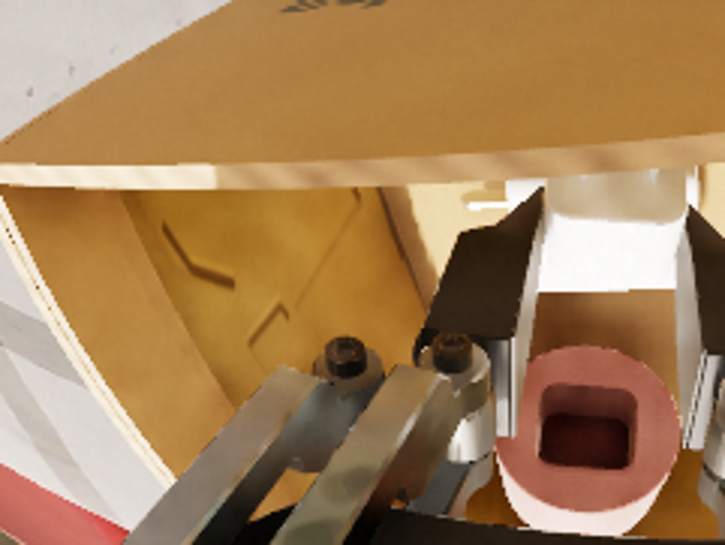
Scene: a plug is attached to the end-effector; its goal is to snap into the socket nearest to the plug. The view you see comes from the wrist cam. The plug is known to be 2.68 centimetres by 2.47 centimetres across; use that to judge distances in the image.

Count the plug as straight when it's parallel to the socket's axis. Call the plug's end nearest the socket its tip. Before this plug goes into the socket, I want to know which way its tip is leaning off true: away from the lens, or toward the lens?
Away from the lens

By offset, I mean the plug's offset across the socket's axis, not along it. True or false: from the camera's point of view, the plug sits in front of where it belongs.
False
